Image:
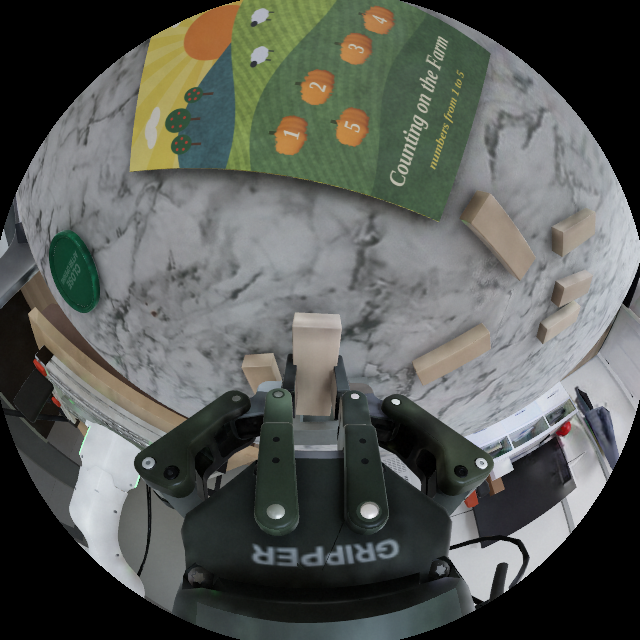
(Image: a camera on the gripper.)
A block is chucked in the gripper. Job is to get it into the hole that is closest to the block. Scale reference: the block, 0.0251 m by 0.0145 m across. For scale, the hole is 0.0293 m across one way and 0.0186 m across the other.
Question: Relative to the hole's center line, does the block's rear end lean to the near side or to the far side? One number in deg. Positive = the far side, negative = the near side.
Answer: 4
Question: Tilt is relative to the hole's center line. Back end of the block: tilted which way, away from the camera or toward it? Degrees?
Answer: Away from the camera, 4°
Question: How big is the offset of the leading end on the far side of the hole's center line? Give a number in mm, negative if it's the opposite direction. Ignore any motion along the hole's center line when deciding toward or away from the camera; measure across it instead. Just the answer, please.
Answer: -6
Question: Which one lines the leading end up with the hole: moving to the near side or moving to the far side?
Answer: Far side
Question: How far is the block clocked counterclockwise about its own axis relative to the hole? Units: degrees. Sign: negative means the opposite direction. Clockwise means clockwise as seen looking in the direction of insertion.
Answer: 1
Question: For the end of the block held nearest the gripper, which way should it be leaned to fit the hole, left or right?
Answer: left
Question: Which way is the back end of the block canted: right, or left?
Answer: It's canted right.
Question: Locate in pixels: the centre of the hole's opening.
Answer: (318, 411)
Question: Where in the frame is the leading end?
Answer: (312, 408)
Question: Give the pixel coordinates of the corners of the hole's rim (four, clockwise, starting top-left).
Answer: (301, 402), (336, 401), (337, 420), (299, 422)
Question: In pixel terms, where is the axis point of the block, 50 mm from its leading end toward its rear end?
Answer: (315, 356)
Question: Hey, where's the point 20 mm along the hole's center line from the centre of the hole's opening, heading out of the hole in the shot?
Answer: (316, 398)
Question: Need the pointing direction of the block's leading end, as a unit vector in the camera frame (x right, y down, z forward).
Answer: [-0.05, 0.86, 0.51]
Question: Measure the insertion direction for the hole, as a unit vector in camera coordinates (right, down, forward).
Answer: [0.08, 0.81, 0.58]
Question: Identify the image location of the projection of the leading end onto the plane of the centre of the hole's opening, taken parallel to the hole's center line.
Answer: (314, 418)
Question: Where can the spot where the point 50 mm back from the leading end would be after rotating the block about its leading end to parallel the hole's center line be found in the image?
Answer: (303, 361)
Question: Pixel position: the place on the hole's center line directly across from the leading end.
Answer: (316, 401)
